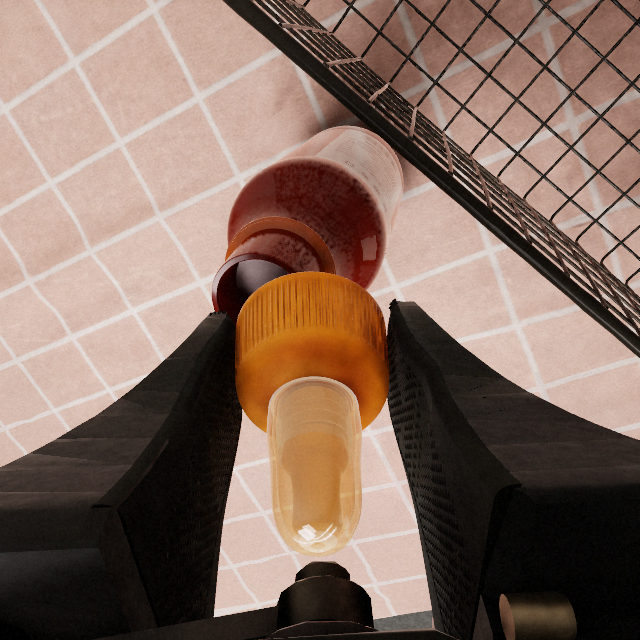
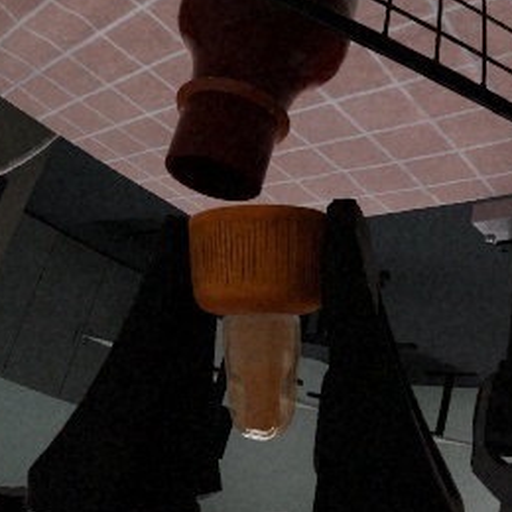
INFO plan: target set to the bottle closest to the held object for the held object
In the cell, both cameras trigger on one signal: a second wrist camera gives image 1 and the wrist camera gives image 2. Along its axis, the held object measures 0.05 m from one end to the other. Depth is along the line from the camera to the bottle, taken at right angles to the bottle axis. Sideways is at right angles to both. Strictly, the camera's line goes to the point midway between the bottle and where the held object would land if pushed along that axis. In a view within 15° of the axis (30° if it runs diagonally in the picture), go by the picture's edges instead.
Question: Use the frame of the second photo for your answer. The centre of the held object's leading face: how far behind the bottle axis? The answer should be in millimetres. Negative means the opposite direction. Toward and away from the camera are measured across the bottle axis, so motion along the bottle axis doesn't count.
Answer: -3.9
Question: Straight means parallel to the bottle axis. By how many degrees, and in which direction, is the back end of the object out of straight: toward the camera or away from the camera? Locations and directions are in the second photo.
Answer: 6°, away from the camera
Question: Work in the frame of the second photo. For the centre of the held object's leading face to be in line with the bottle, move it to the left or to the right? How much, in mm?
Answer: left, 13.7 mm
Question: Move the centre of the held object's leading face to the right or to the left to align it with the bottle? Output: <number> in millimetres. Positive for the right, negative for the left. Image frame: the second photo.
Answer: -13.7
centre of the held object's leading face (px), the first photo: (310, 332)
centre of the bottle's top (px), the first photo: (259, 302)
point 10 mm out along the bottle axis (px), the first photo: (246, 320)
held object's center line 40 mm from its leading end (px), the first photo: (313, 491)
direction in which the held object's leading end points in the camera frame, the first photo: [-0.02, -0.62, 0.78]
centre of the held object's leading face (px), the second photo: (259, 221)
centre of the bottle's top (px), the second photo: (211, 178)
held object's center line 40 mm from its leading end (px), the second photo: (260, 397)
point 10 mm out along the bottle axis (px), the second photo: (199, 216)
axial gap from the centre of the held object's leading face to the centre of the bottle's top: 8.3 mm
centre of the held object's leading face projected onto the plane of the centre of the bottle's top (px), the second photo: (268, 189)
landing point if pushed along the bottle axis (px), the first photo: (318, 316)
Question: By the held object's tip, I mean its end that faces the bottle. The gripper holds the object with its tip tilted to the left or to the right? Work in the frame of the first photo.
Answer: The tip is tilted to the left.
